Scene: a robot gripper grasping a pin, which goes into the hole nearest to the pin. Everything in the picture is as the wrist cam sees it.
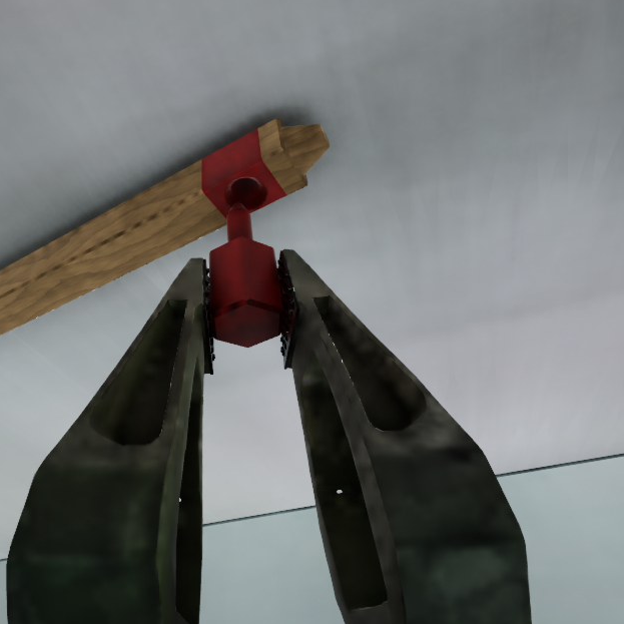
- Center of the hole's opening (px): (245, 194)
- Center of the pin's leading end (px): (237, 206)
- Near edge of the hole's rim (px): (244, 178)
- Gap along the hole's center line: 3 mm
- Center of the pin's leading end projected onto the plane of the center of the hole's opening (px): (237, 200)
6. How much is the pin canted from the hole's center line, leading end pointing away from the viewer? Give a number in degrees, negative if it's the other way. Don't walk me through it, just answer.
1
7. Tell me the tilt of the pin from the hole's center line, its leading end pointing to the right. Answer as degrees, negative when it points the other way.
0
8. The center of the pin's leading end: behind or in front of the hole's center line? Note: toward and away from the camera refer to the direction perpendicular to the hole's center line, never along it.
Behind
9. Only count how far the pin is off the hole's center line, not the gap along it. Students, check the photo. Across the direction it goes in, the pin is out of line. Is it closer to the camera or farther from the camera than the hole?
Farther
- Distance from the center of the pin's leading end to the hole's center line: 3 mm
